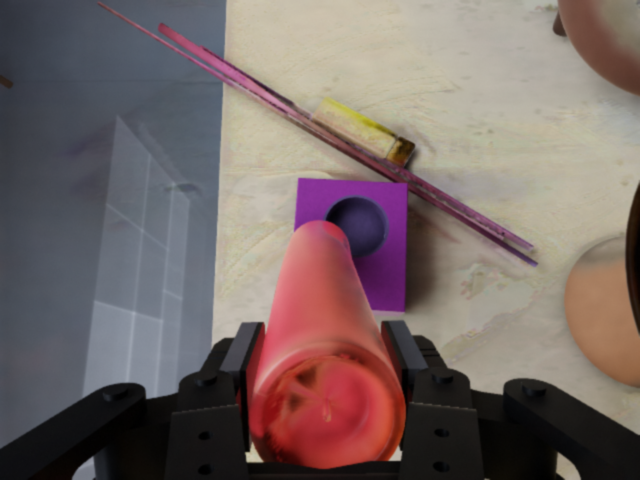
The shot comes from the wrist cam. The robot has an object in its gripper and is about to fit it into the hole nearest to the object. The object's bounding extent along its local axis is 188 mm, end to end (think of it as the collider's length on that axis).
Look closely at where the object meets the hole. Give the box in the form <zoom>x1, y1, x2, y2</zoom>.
<zoom>130, 50, 470, 390</zoom>
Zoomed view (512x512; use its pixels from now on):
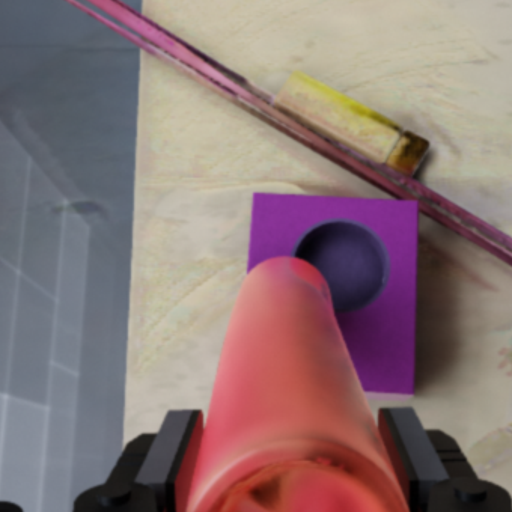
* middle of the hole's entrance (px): [339, 264]
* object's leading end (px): [284, 300]
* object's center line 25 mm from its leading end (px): [285, 314]
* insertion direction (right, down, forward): [0.03, 0.24, 0.97]
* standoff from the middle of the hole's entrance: 8.5 mm
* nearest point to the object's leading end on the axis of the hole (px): [340, 259]
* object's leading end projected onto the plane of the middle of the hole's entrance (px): [285, 305]
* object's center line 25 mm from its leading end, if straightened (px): [282, 286]
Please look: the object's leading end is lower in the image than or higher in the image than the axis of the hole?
lower
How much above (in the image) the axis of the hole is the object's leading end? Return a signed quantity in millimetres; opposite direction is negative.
-17.2
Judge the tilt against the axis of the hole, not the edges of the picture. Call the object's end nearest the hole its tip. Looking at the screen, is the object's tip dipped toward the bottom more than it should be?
No
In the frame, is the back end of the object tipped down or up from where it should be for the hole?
down
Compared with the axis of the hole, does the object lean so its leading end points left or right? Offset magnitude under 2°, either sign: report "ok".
left
